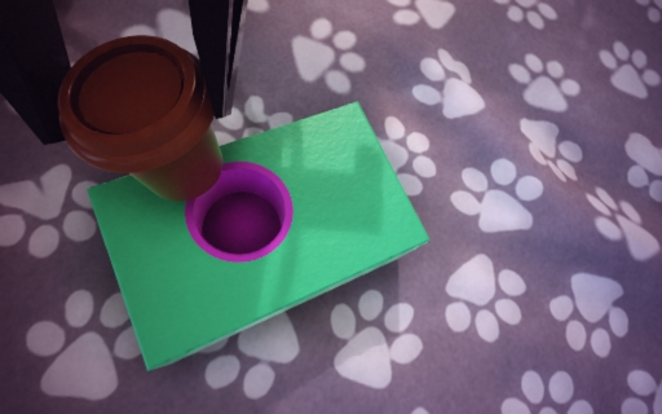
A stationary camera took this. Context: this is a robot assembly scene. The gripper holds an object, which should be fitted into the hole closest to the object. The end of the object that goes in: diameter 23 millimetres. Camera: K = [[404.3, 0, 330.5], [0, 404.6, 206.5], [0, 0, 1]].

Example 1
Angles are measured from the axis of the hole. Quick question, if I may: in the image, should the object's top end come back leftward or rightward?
It should come back 9.0° rightward.

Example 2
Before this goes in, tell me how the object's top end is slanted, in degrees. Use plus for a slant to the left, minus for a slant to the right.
+9.0°

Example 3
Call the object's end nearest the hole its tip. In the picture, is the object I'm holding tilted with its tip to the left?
No

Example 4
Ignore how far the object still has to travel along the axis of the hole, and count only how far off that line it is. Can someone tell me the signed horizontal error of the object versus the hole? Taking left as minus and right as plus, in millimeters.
-10.7 mm

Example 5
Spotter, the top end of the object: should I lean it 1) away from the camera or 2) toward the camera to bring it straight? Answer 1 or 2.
2

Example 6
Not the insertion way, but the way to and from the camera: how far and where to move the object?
12.9 mm closer to the camera

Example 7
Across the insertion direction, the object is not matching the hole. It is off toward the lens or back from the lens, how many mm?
Back from the lens, 12.9 mm.
